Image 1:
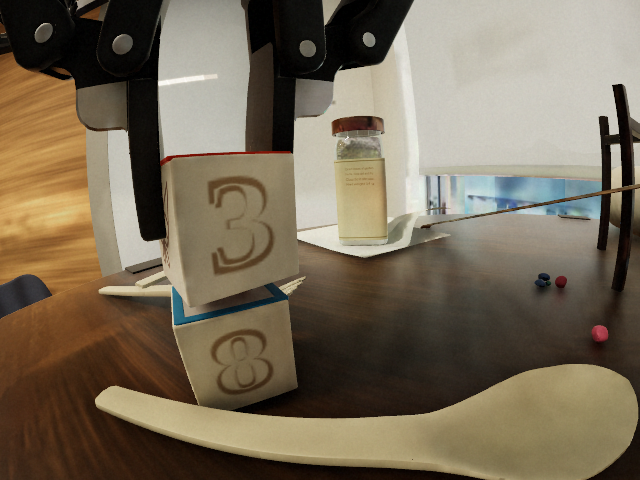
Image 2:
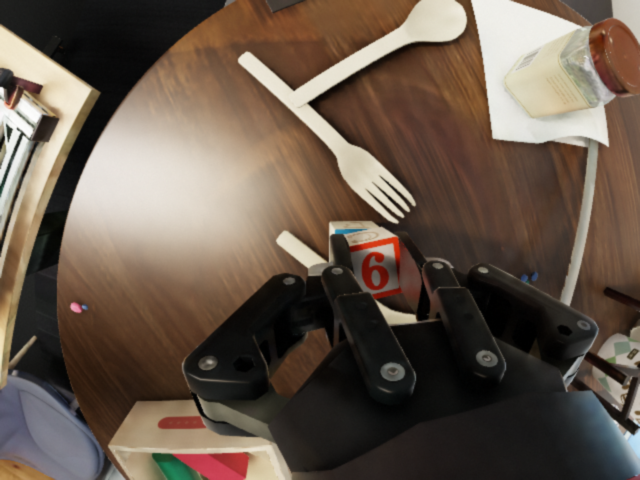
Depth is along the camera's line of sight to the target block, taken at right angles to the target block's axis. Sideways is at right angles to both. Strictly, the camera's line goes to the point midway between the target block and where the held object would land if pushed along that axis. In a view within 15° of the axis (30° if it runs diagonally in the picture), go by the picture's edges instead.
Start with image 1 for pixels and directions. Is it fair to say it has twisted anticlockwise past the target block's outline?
Yes

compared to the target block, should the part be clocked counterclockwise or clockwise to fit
clockwise

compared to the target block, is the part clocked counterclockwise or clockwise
counterclockwise

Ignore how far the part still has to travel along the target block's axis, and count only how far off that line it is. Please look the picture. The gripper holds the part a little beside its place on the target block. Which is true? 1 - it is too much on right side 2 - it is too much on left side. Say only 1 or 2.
1

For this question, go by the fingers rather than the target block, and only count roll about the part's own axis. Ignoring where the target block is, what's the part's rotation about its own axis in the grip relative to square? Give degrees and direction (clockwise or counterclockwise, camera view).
10° counterclockwise

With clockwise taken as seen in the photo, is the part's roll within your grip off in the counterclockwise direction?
Yes
